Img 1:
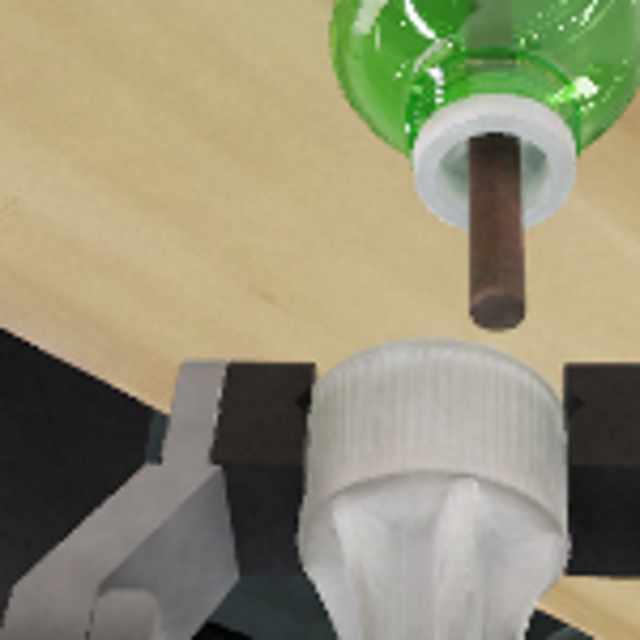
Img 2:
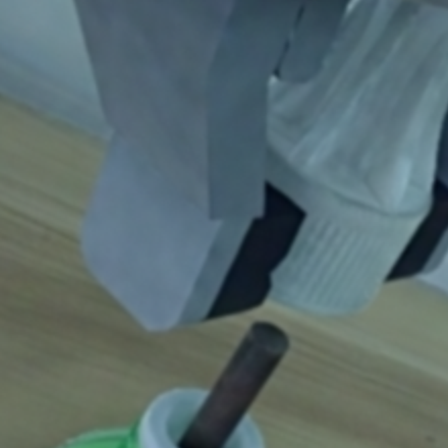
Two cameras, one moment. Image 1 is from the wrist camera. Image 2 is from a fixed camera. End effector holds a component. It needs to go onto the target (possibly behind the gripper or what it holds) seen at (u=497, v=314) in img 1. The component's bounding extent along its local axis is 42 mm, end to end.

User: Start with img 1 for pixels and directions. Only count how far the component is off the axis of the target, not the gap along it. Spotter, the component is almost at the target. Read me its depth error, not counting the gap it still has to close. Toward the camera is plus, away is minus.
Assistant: +1.9 mm
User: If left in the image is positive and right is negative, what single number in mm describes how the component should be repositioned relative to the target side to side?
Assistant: -7.3 mm
